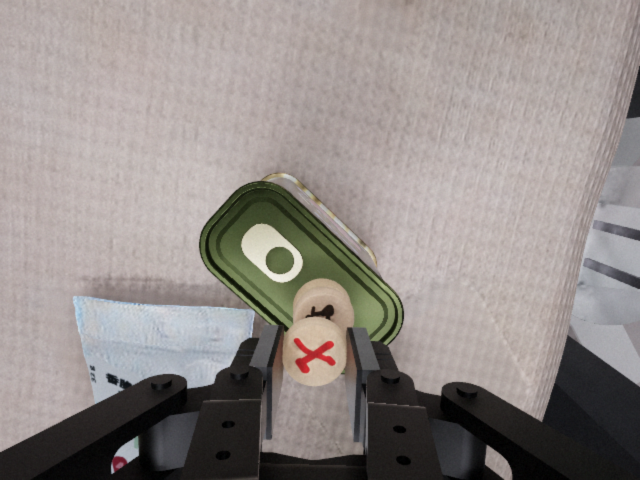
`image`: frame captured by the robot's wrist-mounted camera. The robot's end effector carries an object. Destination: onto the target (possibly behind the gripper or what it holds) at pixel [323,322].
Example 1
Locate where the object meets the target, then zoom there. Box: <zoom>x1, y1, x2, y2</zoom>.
<zoom>260, 260, 390, 390</zoom>
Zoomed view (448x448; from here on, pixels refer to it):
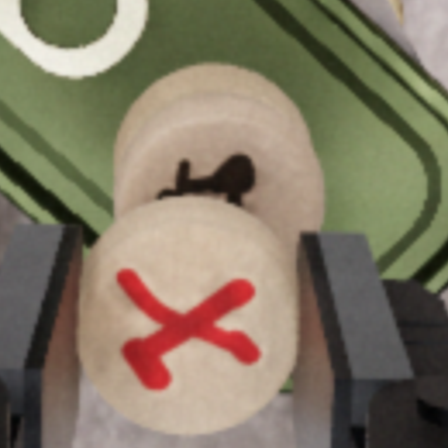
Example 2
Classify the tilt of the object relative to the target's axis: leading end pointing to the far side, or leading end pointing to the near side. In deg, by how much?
3° to the far side
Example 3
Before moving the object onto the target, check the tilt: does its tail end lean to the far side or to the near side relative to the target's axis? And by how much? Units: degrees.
3° to the near side
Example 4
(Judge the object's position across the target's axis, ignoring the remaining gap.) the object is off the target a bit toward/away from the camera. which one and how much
away, 6.2 mm
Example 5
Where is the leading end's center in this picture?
(188, 295)
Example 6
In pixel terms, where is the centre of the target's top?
(219, 214)
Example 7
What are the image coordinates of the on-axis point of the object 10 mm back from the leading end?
(187, 332)
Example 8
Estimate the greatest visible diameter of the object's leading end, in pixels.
215
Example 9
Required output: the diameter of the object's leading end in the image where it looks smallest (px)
203
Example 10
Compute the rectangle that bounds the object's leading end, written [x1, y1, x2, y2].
[81, 191, 296, 396]
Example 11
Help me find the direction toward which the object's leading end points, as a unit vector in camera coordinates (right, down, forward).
[0.00, -0.15, 0.99]
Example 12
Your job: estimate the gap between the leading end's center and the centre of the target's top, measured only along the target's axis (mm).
7.7
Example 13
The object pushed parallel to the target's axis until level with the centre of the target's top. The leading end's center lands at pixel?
(189, 265)
